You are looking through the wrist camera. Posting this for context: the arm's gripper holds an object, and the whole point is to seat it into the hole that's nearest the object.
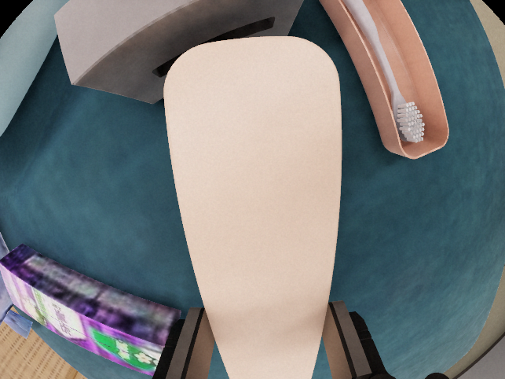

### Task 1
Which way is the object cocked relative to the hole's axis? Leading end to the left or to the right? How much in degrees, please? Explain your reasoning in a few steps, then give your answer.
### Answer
Leading end at (246, 41)
50 mm back along its center line: (259, 201)
If it were straight, that would be at (314, 189)
The difference has a component of 55.5 px to the left
At about 3.22 px/mm, that's 55.5 / 3.22 = 17.2 mm
Its back end leans asin(17.2 / 50) = 20° that way, so its leading end points to the right
Answer: 20° right

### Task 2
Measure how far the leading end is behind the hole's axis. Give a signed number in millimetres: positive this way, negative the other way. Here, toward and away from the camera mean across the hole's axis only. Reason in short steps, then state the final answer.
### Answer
Leading end at (246, 41), hole at (213, 43)
Gap along the axis ≈ 16.2 mm
Pushed straight in, it lands at (225, 4)
Its miss has a component of 30.9 px toward the viewer
Scale that way ≈ 1.22 px/mm
Offset = 30.9 / 1.22 = 25.3 mm
Answer: -25.3

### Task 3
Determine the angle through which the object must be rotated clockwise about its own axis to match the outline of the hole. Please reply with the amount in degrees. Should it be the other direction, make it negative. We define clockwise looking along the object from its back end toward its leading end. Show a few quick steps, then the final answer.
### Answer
Across its leading end, its midline runs from (188, 50) to (306, 39)
Matched to the hole, that would run from (187, 48) to (305, 41)
So it's rolled about 4° anticlockwise
Answer: 4
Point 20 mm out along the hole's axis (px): (233, 81)
